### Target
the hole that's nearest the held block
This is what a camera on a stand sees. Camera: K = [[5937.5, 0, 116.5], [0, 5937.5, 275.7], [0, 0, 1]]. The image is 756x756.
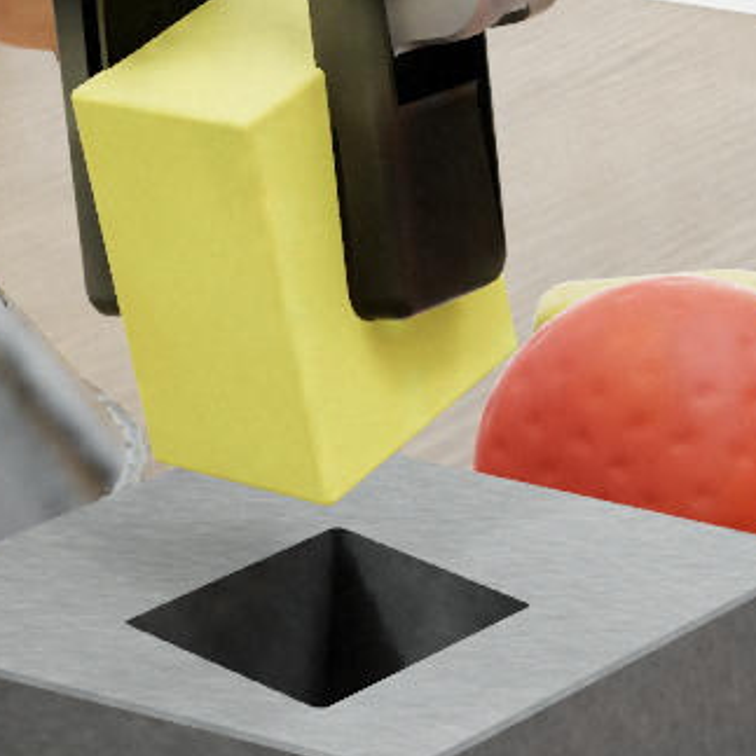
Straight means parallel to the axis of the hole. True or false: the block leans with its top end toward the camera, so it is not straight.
True

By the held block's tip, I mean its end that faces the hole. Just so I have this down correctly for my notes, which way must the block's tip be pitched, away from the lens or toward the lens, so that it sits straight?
Toward

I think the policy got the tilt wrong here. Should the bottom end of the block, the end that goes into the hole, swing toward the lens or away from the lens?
toward

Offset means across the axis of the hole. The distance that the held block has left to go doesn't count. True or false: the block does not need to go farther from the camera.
True

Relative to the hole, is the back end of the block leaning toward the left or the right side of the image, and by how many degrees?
Toward the left side, 14.1 degrees

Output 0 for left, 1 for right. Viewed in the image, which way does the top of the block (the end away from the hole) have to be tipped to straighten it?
1

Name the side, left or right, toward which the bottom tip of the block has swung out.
right
